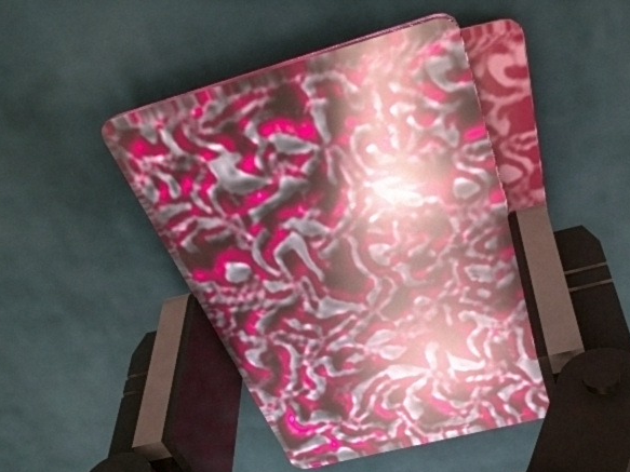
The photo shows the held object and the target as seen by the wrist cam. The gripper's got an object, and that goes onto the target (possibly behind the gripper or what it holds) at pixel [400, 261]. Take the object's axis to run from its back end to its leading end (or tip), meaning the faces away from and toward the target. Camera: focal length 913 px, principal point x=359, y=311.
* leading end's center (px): x=362, y=280
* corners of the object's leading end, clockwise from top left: x=101, y=118, x=453, y=6, x=561, y=404, x=301, y=462
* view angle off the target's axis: 41.3°
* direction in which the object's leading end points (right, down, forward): [-0.01, -0.66, 0.75]
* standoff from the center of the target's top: 9.8 mm
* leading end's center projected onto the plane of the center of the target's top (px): x=360, y=245
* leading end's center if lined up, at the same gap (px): x=403, y=296

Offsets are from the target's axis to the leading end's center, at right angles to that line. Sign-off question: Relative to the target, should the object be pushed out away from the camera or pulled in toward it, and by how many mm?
Out away from the camera, 4.6 mm

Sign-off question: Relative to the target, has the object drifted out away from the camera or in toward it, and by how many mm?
In toward the camera, 4.6 mm

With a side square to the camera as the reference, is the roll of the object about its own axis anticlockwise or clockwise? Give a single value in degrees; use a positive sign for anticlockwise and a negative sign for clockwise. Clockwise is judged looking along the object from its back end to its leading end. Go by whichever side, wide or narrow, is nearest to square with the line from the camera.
17.6

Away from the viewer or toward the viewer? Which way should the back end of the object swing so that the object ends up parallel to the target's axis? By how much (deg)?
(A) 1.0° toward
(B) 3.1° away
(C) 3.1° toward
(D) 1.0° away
B

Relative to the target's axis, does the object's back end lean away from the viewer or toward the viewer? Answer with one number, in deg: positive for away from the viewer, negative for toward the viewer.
-3.1

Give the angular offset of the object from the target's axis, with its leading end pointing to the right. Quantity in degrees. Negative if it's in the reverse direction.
0.7

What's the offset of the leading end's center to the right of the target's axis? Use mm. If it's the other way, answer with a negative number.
-7.4

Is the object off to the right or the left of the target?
It's off to the left.
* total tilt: 3.2°
